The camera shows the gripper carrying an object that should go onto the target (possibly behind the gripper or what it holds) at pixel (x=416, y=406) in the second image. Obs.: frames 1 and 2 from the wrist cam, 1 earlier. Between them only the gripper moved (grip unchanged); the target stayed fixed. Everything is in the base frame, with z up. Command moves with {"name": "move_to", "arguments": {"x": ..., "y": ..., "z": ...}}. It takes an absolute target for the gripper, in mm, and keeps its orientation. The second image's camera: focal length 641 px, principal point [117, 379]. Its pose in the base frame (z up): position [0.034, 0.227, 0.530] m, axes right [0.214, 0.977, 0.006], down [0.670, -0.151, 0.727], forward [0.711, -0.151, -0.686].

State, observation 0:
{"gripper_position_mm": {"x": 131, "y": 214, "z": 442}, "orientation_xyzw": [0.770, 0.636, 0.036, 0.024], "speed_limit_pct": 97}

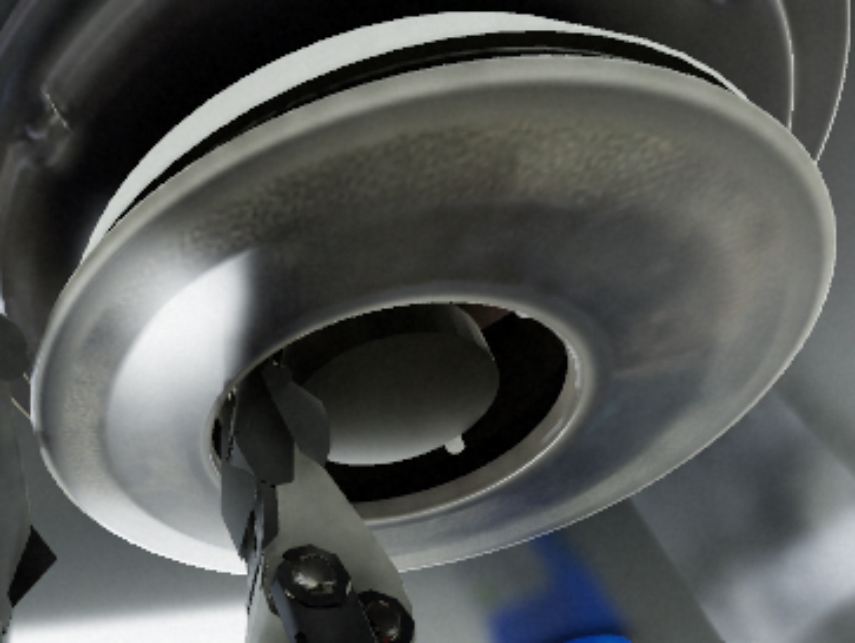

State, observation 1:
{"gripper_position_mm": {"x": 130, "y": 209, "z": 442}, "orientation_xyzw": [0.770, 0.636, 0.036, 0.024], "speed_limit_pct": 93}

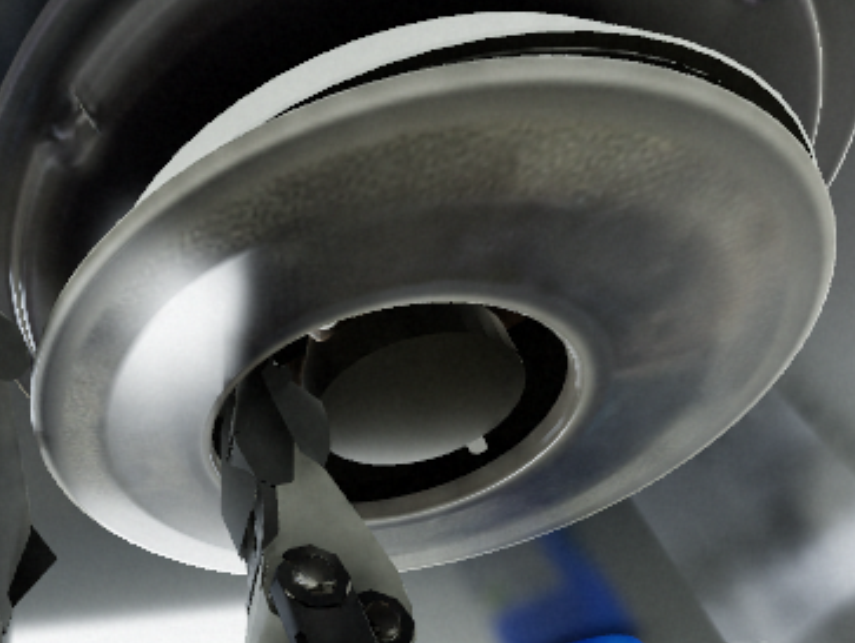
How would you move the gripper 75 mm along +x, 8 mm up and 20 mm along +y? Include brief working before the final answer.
Now at {"x": 130, "y": 209, "z": 442}
Move by {"x": 75, "y": 20, "z": 8}
x: 130 + 75 = 205
y: 209 + 20 = 229
z: 442 + 8 = 450
=> {"name": "move_to", "arguments": {"x": 205, "y": 229, "z": 450}}
